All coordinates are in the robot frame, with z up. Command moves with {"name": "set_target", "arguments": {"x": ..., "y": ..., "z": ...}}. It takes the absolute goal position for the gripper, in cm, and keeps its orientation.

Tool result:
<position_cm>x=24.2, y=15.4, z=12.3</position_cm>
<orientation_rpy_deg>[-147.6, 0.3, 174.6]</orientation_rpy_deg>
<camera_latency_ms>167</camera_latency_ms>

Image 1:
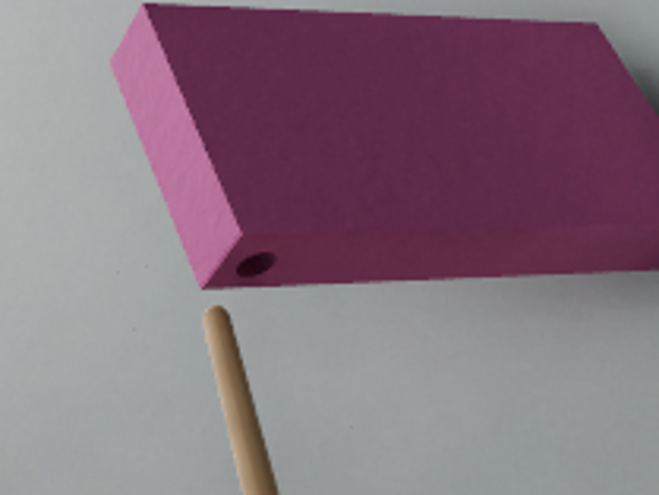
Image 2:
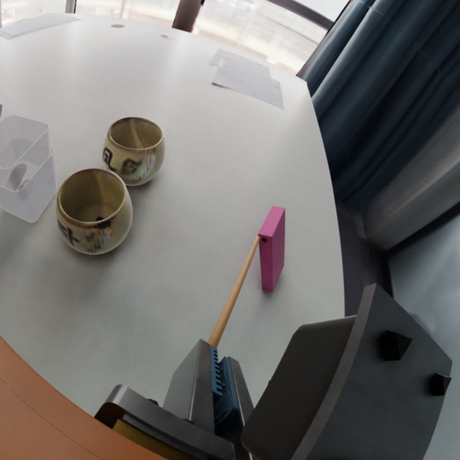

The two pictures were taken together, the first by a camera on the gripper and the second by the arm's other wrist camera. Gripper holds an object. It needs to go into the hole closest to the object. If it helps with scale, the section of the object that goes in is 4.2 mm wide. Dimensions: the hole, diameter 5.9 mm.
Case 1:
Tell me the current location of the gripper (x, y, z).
x=24.2, y=15.4, z=12.3
